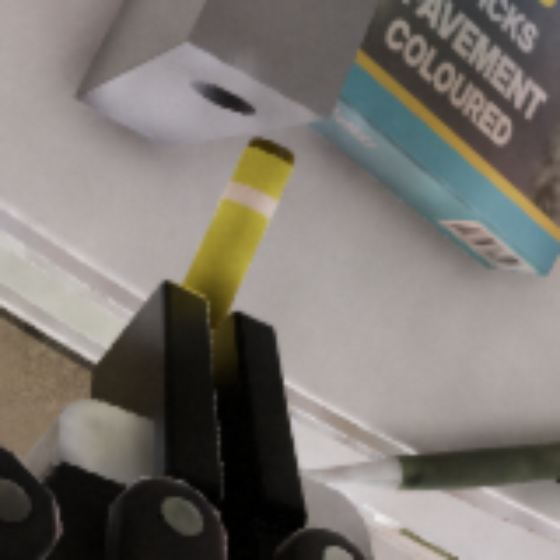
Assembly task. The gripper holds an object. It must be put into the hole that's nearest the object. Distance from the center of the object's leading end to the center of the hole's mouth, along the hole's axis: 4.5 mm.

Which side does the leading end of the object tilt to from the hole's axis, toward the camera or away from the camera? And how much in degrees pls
0°
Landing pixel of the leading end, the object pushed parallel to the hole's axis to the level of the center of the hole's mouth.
[285, 120]
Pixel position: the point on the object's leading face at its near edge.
[277, 142]
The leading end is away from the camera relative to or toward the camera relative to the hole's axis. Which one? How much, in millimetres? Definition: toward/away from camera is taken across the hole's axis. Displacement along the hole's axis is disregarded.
Can't tell exactly from this view: somewhere between 7.0 mm toward and 3.0 mm away. A closer look or another angle would help.
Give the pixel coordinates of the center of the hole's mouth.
[222, 98]
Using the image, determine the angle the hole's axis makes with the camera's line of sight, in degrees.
76
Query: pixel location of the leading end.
[274, 146]
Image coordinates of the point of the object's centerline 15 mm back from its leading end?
[233, 237]
